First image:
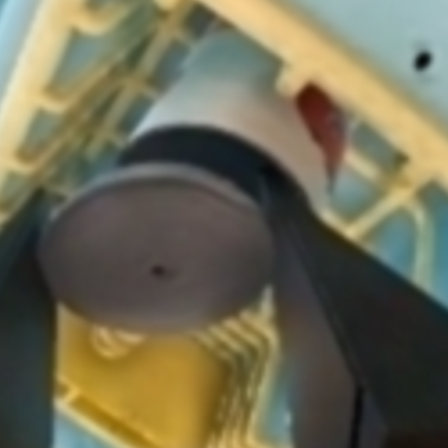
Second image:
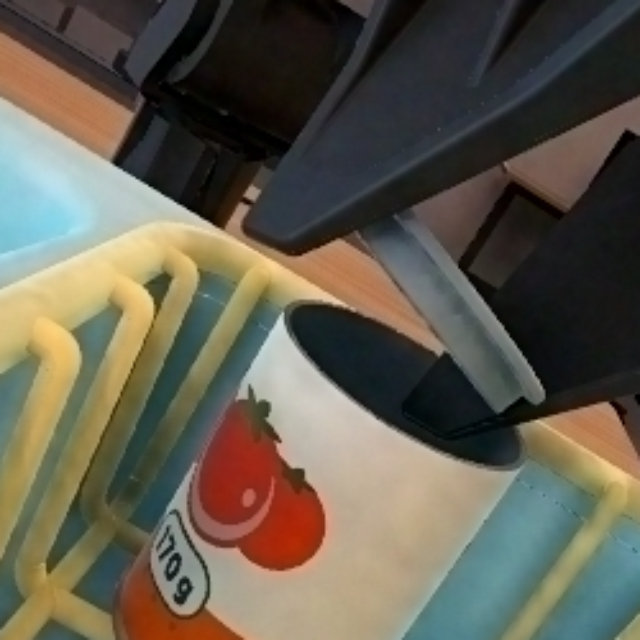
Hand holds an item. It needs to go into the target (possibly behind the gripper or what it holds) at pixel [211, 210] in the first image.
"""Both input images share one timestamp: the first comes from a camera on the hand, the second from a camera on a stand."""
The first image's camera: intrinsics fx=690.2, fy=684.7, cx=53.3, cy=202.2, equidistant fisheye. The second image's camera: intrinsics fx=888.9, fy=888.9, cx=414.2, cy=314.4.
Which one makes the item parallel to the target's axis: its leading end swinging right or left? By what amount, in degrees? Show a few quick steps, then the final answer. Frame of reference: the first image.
Leading end at x=157, y=240
10 mm back along its center line: x=158, y=279
If it were straight, that would be at x=136, y=276
The difference has a component of 20.4 px right
At about 5.3 px/mm, that's 20.4 / 5.3 = 3.8 mm
Its back end leans asin(3.8 / 10) = 22° that way, so its leading end points left
Answer: right, 22°
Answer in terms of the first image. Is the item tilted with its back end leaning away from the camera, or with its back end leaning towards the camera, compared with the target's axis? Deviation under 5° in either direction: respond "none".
towards
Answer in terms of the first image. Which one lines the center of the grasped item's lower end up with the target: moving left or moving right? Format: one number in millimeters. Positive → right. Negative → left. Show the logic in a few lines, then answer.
Leading end at x=157, y=240, target at x=211, y=210
Gap along the axis ≈ 11.7 mm
Pushed straight in, it lands at x=179, y=202
Its miss has a component of 32.0 px left
Scale that way ≈ 4.83 px/mm
Offset = 32.0 / 4.83 = 6.6 mm
Answer: 6.6
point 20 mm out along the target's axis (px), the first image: x=175, y=279
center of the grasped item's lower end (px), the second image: x=411, y=304
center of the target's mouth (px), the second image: x=407, y=380
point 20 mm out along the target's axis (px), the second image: x=475, y=274
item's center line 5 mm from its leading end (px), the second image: x=438, y=283
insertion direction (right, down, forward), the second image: [-0.52, 0.82, 0.23]
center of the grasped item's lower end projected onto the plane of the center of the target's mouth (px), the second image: x=371, y=367
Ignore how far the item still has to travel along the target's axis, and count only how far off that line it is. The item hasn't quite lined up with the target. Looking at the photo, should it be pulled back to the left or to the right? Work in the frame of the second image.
It should be pulled back to the right.
